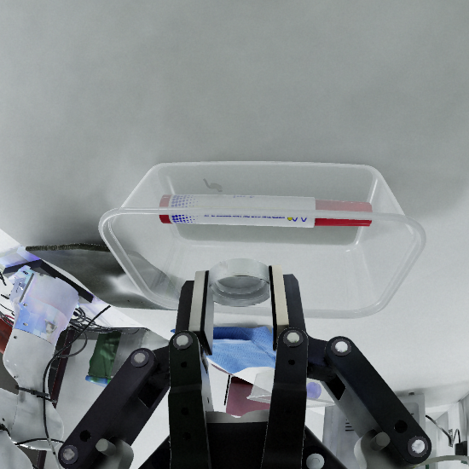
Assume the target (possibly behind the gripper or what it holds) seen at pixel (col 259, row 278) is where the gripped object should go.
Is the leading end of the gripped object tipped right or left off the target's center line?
left
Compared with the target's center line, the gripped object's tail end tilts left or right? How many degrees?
7.4 deg right
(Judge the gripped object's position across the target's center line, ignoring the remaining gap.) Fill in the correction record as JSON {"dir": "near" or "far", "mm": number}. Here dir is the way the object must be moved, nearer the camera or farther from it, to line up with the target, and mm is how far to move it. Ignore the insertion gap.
{"dir": "far", "mm": 22.2}
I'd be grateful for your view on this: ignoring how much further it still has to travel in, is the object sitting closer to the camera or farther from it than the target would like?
closer
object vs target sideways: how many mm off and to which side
10.6 mm, left
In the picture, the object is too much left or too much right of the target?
Too much left
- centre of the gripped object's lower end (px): (239, 275)
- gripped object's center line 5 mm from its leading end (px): (239, 284)
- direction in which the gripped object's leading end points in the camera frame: [0.01, -0.79, 0.61]
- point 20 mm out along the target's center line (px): (256, 309)
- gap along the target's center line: 12.0 mm
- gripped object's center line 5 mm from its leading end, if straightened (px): (238, 284)
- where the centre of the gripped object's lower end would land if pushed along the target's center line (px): (242, 255)
